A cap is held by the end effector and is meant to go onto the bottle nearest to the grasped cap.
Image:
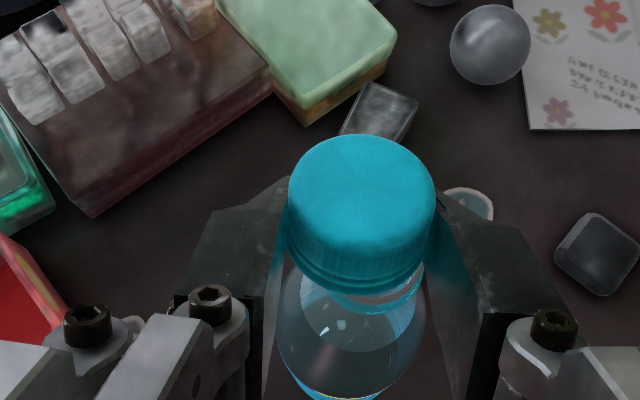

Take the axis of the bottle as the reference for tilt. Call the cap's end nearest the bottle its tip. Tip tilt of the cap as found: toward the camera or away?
As found, the tip is tilted 13.7° toward the camera.
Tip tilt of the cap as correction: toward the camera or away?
As correction, the tip should be tilted 13.7° away from the camera.
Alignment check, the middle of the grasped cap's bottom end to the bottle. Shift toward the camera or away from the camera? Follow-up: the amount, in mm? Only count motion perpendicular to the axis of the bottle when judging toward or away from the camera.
Away, 3 mm
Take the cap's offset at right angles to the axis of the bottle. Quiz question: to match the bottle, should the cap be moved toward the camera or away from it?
Away from it
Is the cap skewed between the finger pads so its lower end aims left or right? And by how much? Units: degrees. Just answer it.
Right, 0.1°
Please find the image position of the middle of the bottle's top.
(375, 244)
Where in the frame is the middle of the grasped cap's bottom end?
(355, 231)
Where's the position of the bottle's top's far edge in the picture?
(388, 200)
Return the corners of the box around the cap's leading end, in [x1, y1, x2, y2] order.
[283, 174, 426, 297]
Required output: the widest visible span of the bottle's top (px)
98 px
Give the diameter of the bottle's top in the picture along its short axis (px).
92 px
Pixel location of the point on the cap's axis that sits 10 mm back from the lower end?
(359, 206)
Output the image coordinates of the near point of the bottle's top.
(362, 290)
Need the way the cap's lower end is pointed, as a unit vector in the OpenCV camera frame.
[-0.04, 0.57, 0.82]
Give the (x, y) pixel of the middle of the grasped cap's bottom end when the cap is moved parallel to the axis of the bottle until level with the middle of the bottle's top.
(351, 247)
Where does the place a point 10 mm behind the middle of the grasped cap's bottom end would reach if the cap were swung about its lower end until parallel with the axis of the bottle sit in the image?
(358, 216)
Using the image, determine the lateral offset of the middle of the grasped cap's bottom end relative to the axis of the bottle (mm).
6 mm
